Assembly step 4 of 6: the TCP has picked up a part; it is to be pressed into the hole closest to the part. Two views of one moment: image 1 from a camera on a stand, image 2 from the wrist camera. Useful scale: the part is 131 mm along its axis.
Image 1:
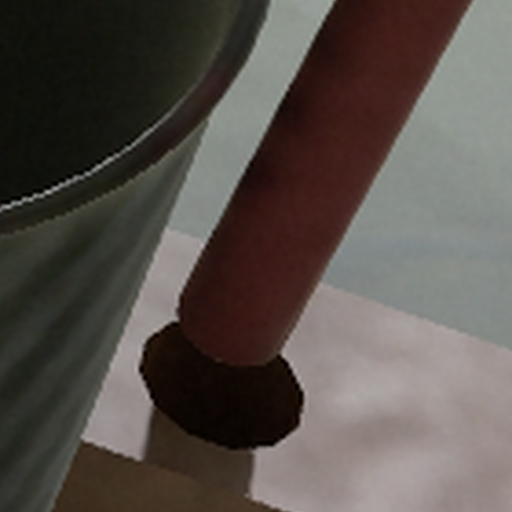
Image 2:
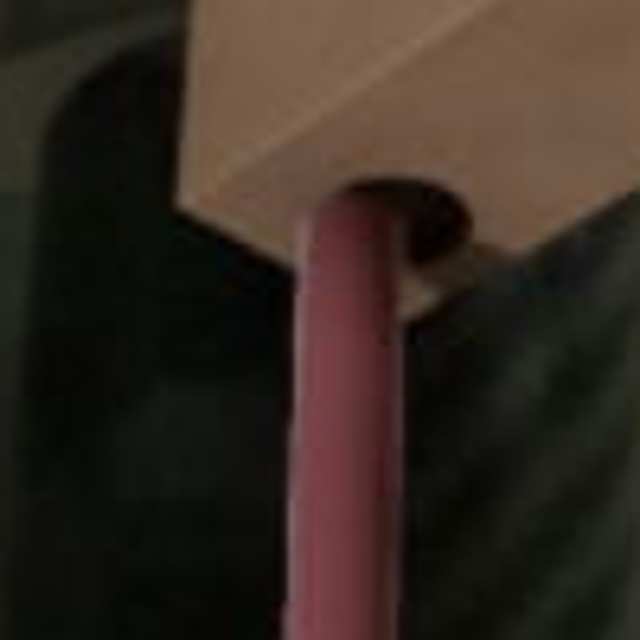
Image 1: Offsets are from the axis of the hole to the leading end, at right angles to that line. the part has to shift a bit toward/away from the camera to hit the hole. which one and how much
toward, 4 mm

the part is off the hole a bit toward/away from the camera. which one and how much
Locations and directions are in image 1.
away, 4 mm

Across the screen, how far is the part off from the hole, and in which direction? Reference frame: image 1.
1 mm to the left

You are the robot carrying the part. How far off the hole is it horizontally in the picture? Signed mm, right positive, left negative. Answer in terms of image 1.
-1 mm

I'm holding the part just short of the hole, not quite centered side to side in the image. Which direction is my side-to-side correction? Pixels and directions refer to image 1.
Rightward.
